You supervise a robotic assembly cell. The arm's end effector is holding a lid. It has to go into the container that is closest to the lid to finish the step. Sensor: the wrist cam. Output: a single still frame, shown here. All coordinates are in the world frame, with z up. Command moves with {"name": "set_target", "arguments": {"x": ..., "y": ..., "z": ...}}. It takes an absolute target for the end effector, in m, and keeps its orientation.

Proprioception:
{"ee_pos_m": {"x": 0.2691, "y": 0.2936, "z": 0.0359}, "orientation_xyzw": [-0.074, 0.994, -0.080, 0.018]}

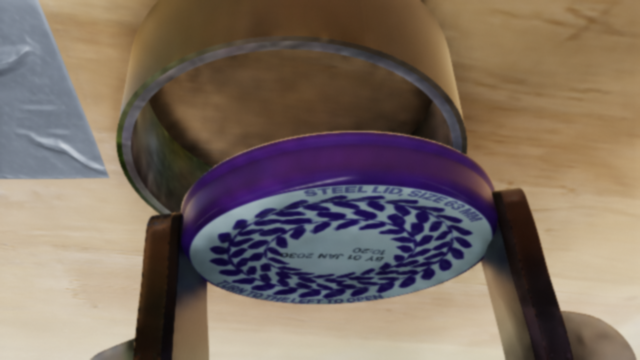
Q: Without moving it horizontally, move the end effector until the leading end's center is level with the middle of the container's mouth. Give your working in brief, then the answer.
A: Now at {"x": 0.2691, "y": 0.2936, "z": 0.0359}
Move by {"x": 0.0000, "y": 0.0000, "z": -0.0173}
x: 0.2691 + 0.0000 = 0.2691
y: 0.2936 + 0.0000 = 0.2936
z: 0.0359 - 0.0173 = 0.0186
=> {"name": "set_target", "arguments": {"x": 0.2691, "y": 0.2936, "z": 0.0186}}
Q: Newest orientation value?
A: [-0.074, 0.994, -0.080, 0.018]
